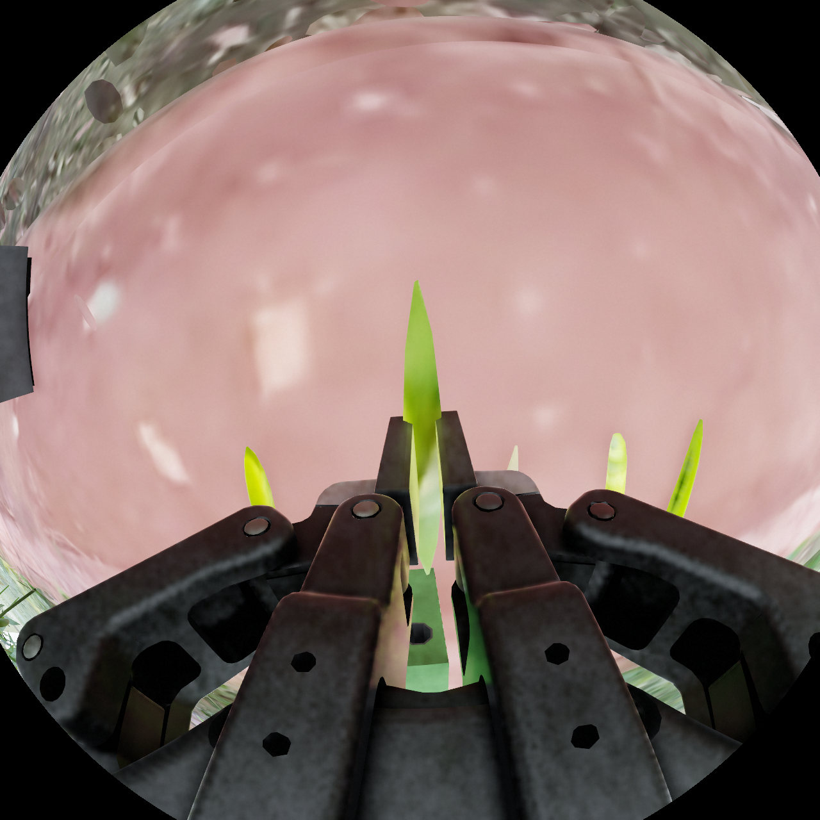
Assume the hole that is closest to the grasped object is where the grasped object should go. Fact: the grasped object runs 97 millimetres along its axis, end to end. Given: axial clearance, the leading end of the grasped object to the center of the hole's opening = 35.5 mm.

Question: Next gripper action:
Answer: Move the grasped object 5.6 mm to the left and 1.0 mm nearer to the camera. Then push it straight in.

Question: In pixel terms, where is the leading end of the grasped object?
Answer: (427, 574)

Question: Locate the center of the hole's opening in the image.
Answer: (417, 633)

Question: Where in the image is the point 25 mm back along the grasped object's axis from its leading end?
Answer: (425, 520)

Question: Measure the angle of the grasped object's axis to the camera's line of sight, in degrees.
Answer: 45

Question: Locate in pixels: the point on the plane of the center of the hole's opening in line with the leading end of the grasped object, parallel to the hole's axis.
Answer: (430, 630)

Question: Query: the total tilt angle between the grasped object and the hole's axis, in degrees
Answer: 2
